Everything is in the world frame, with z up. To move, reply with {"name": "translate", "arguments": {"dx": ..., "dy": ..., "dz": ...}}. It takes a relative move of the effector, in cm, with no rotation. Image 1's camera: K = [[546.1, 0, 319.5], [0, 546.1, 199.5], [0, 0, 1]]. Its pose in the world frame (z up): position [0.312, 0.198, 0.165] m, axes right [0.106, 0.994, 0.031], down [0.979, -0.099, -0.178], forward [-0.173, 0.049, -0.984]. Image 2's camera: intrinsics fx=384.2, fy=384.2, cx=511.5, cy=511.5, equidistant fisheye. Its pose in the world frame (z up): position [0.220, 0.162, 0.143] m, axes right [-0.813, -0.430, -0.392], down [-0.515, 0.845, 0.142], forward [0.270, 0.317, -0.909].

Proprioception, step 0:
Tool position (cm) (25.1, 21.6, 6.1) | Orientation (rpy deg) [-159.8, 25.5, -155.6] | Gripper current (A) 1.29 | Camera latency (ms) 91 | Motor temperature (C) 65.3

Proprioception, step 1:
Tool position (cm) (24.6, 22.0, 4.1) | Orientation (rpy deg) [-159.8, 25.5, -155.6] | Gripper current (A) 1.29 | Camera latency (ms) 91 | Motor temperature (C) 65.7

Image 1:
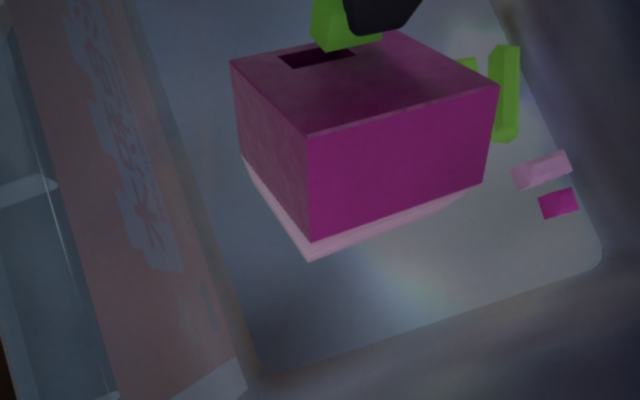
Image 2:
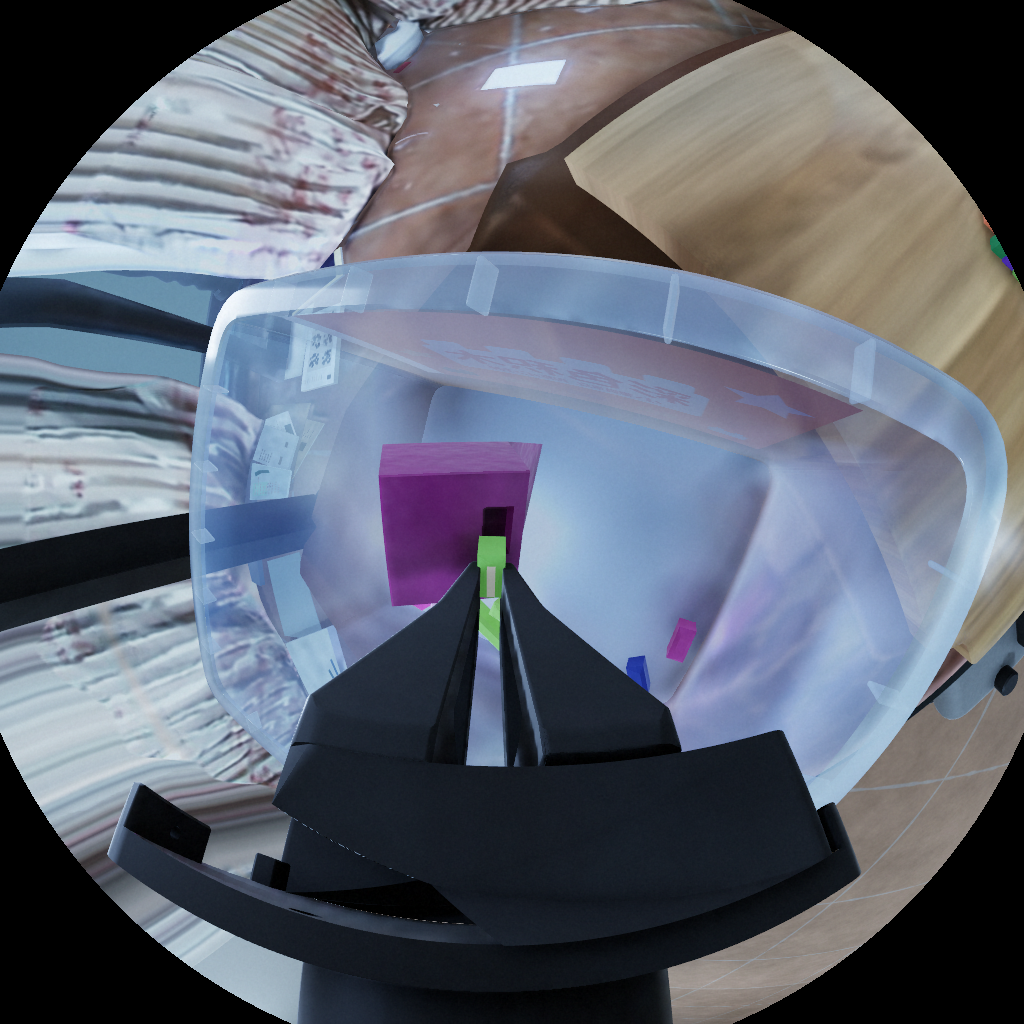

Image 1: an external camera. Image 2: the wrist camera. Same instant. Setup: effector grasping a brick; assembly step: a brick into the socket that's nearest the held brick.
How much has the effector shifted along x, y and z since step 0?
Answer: (-0.5, 0.4, -2.0)

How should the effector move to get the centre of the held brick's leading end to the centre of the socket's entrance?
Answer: {"name": "translate", "arguments": {"dx": 0.3, "dy": -0.7, "dz": -0.2}}

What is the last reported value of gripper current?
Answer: 1.29 A
